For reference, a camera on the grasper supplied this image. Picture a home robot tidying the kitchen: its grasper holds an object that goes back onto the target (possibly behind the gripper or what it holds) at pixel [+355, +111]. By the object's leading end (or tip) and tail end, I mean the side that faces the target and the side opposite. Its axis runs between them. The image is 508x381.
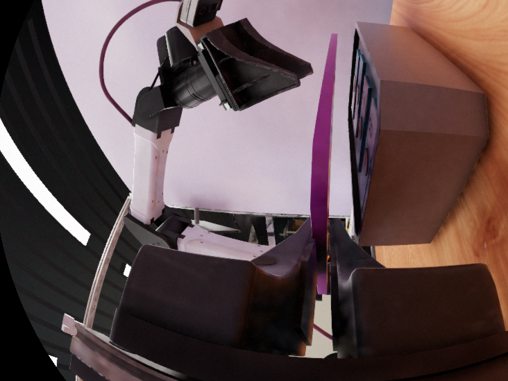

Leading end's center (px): (331, 142)
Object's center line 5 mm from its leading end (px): (324, 142)
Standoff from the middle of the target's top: 20.1 mm
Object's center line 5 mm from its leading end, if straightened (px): (324, 142)
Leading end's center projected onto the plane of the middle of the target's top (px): (357, 143)
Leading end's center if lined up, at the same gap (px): (332, 110)
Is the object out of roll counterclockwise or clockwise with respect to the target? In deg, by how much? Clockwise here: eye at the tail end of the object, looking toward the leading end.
1° clockwise
